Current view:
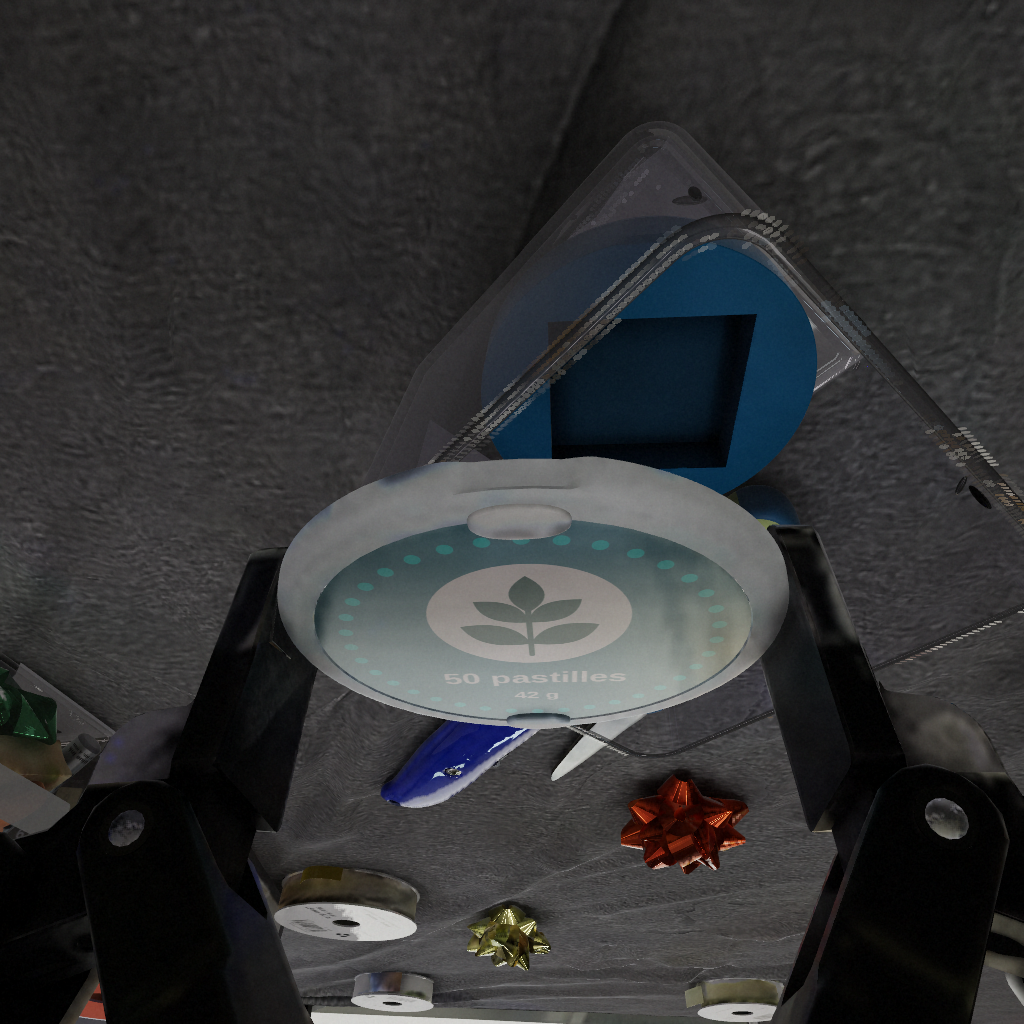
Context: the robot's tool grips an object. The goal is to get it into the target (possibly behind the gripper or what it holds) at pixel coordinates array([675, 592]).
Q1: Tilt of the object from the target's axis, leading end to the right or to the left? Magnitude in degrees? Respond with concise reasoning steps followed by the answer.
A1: Leading end at (530, 613)
10 mm back along its center line: (531, 672)
If it were straight, that would be at (529, 667)
The difference has a component of 0.6 px to the right
At about 6.58 px/mm, that's 0.6 / 6.58 = 0.1 mm
Its back end leans asin(0.1 / 10) = 1° that way, so its leading end points to the left
Answer: Left, 1°
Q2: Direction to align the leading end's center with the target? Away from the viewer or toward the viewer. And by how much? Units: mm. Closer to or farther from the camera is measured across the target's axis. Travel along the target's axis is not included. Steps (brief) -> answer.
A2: Leading end at (530, 613), target at (675, 592)
Gap along the axis ≈ 12.1 mm
Pushed straight in, it lands at (532, 557)
Its miss has a component of 43.6 px toward the viewer
Scale that way ≈ 3.66 px/mm
Offset = 43.6 / 3.66 = 11.9 mm
Answer: Away, 11.9 mm
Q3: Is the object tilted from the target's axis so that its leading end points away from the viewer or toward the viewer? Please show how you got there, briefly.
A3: Leading end at (530, 613)
10 mm back along its center line: (531, 672)
If it were straight, that would be at (529, 667)
The difference has a component of 5.5 px away from the viewer
At about 3.73 px/mm, that's 5.5 / 3.73 = 1.5 mm
Its back end leans asin(1.5 / 10) = 9° that way, so its leading end points toward the viewer
Answer: Toward
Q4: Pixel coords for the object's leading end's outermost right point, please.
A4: (783, 597)
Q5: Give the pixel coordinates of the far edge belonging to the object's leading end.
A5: (554, 704)
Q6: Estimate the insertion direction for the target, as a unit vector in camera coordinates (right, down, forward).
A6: [0.04, -0.70, 0.71]
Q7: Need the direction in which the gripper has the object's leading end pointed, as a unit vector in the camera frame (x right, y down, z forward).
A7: [0.01, -0.80, 0.60]
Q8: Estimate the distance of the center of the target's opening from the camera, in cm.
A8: 12.8 cm
